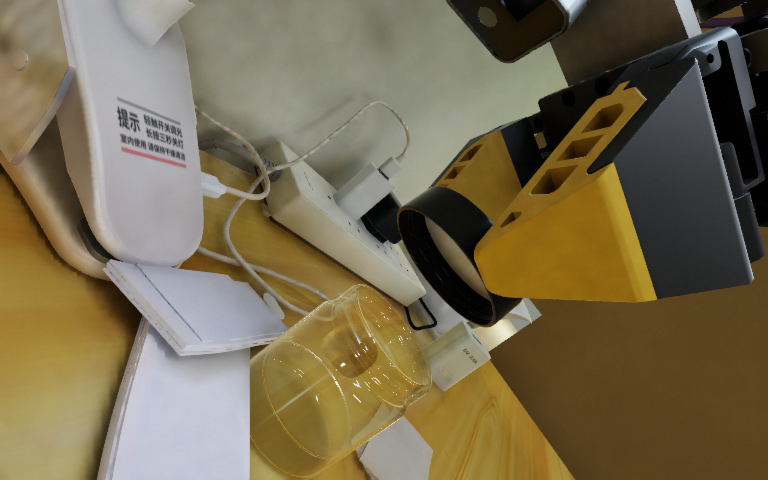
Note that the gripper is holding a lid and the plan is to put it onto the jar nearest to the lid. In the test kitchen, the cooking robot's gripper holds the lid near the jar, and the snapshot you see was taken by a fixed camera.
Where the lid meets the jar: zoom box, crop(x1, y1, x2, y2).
crop(290, 160, 550, 420)
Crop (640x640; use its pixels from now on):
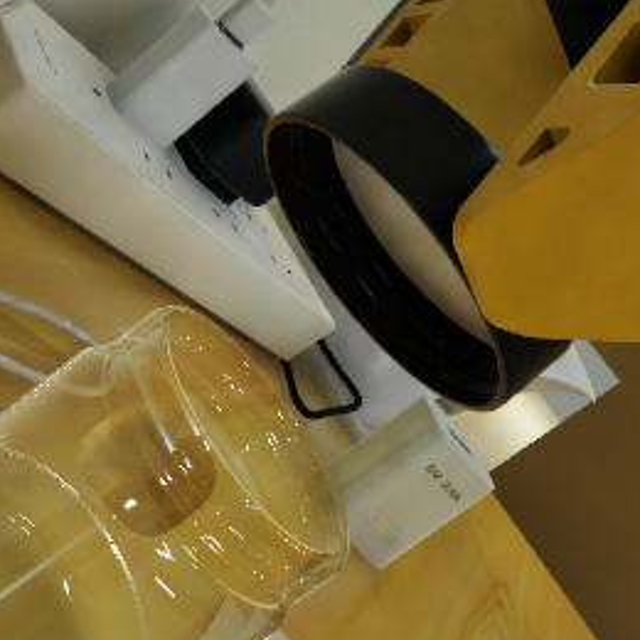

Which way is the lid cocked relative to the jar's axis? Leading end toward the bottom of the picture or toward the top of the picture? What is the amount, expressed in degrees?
down, 1.1°

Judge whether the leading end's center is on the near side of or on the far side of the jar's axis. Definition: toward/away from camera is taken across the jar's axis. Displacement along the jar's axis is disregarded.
near side

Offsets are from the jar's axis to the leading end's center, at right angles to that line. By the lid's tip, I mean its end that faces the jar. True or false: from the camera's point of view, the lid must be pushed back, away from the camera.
True

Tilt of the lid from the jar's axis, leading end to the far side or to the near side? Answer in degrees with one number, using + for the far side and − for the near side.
-23.7

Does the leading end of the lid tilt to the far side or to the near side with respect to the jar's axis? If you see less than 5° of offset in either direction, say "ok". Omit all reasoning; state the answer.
near side
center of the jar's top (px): (257, 427)
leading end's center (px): (370, 269)
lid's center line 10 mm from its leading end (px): (424, 228)
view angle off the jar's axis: 73.2°
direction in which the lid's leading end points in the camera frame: [-0.79, 0.56, -0.23]
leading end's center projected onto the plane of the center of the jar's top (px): (216, 384)
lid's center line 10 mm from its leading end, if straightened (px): (429, 225)
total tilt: 23.7°
